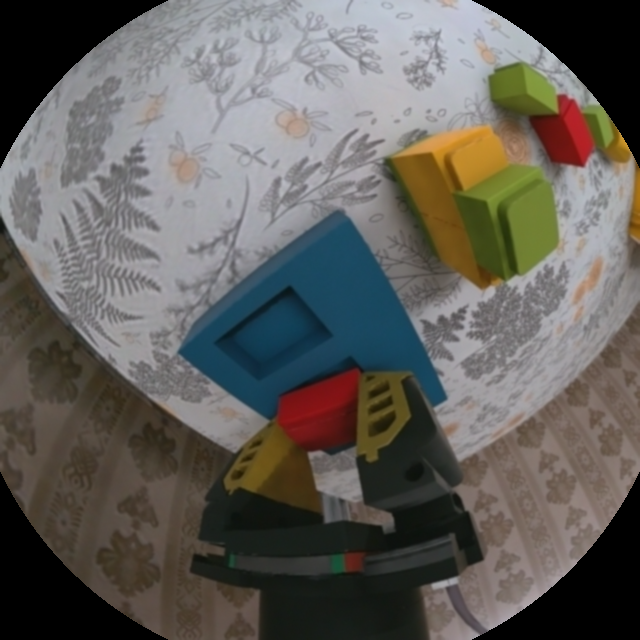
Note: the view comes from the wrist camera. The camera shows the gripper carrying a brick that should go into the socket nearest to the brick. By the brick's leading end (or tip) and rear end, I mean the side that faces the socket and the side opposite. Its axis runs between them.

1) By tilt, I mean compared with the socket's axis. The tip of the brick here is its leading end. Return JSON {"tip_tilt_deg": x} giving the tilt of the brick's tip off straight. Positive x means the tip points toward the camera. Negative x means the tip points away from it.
{"tip_tilt_deg": -1.7}
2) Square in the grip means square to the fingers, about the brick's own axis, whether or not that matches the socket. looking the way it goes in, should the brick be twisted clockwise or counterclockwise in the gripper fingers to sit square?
counterclockwise
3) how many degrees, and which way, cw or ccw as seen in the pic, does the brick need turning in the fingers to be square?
8.1° ccw
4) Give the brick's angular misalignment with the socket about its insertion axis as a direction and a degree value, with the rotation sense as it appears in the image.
clockwise 7.8 deg
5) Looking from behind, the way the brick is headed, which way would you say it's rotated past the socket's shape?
Clockwise.
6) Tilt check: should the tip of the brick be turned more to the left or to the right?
left
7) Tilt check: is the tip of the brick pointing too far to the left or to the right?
right
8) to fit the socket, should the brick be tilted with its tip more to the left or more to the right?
left
